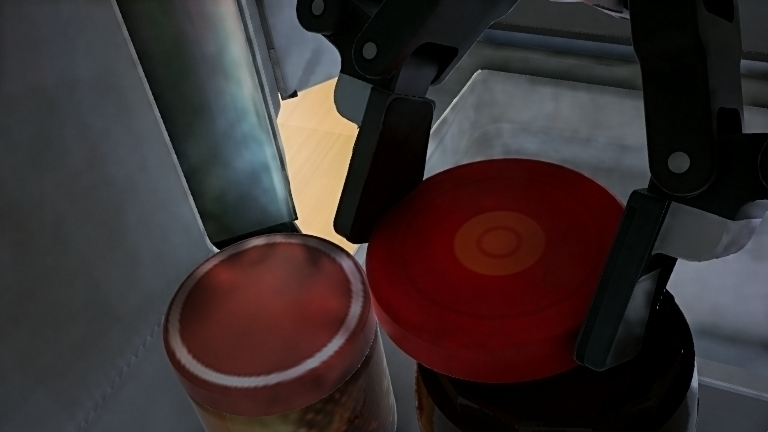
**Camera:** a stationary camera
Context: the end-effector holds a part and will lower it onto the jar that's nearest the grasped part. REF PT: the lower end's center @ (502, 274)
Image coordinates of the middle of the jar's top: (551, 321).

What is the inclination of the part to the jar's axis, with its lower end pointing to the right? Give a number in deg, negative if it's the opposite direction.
1

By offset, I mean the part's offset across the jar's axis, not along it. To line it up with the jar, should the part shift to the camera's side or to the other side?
the camera's side

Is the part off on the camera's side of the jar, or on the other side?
the other side

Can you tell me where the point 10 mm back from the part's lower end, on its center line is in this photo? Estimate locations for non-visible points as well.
(499, 245)

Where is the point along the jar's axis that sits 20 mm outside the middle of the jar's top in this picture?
(550, 262)

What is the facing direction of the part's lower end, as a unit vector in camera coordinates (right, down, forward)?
[0.16, 0.73, 0.67]

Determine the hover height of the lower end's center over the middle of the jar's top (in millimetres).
2.6 mm

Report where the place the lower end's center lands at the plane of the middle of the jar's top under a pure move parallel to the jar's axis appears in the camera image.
(502, 281)
